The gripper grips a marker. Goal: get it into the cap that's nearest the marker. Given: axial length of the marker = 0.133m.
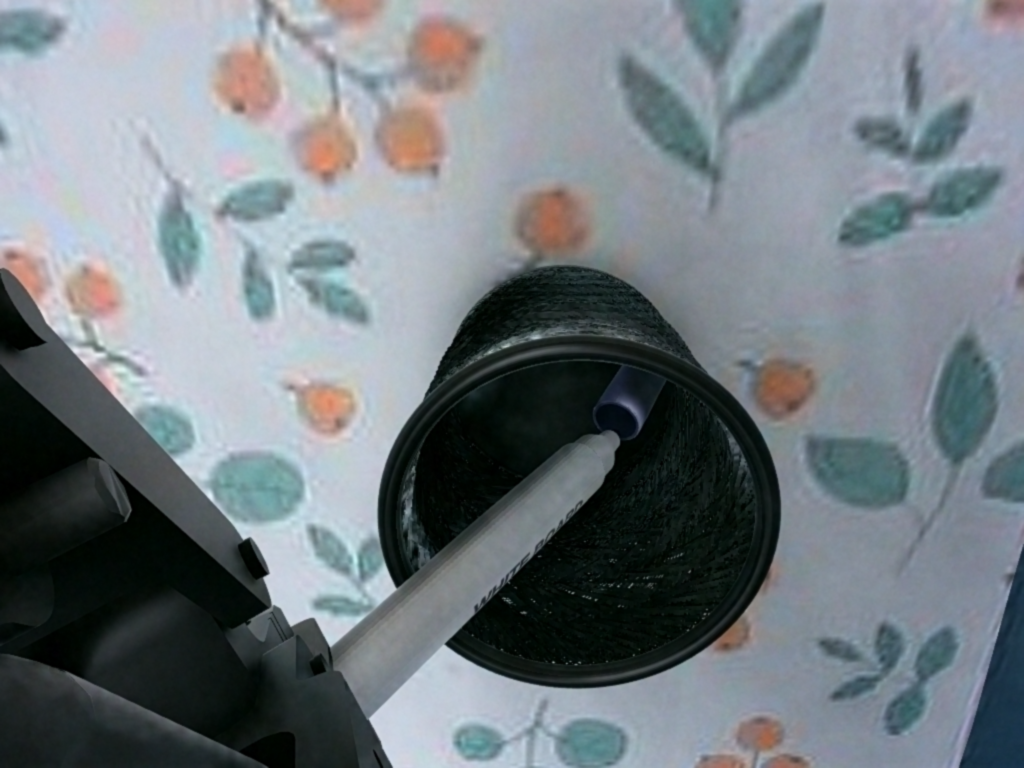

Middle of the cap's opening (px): [615, 421]
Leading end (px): [618, 432]
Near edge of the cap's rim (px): [623, 407]
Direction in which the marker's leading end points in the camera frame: [0.53, -0.33, 0.78]
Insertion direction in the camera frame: [0.46, -0.58, 0.68]
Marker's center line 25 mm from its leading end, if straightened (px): [587, 486]
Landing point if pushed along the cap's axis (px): [621, 426]
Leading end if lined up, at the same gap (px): [612, 427]

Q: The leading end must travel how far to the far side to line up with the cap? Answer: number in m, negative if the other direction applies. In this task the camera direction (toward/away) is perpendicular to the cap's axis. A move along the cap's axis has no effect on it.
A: -0.0006

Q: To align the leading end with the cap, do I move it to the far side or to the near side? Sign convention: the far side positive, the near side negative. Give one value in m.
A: -0.0006

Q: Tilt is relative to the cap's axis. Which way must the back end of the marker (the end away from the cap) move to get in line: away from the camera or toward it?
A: Away from the camera

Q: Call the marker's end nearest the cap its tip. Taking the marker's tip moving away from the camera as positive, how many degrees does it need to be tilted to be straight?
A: -12.7°

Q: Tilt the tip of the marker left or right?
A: Left

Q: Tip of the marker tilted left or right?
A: Right
